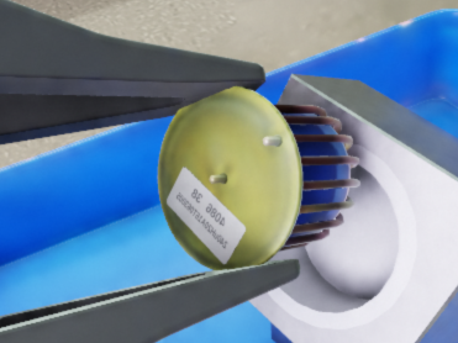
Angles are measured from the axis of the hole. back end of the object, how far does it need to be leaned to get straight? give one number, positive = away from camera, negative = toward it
-2°

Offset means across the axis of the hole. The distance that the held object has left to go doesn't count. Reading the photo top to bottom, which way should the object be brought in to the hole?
Toward the bottom

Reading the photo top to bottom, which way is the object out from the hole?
Toward the top

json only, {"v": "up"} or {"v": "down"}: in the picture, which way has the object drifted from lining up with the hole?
{"v": "up"}

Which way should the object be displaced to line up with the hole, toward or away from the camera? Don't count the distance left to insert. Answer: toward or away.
toward

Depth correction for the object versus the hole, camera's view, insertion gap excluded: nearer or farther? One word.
nearer
